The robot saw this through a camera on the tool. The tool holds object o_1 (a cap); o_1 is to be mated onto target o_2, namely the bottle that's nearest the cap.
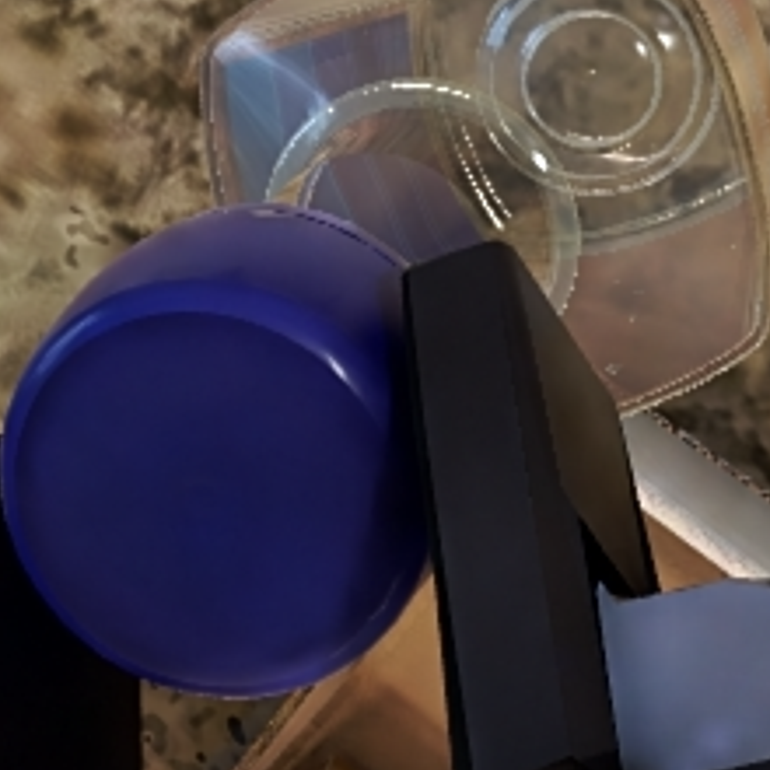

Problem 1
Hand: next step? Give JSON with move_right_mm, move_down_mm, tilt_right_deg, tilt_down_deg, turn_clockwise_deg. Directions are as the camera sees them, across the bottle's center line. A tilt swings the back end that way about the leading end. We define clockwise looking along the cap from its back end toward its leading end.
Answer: {"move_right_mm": 1.7, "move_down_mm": -3.6, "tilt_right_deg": -5, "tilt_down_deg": -2, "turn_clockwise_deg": 0}

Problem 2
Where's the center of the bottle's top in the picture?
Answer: (370, 278)

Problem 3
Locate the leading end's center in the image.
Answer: (274, 389)

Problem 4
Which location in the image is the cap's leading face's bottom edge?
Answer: (275, 570)

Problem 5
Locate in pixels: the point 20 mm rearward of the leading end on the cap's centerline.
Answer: (209, 493)

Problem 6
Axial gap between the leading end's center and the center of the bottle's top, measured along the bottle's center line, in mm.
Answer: 23.2 mm

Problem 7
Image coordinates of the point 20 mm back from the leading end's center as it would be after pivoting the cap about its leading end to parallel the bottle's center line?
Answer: (182, 477)

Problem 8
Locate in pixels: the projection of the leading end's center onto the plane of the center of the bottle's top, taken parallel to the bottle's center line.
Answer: (352, 315)
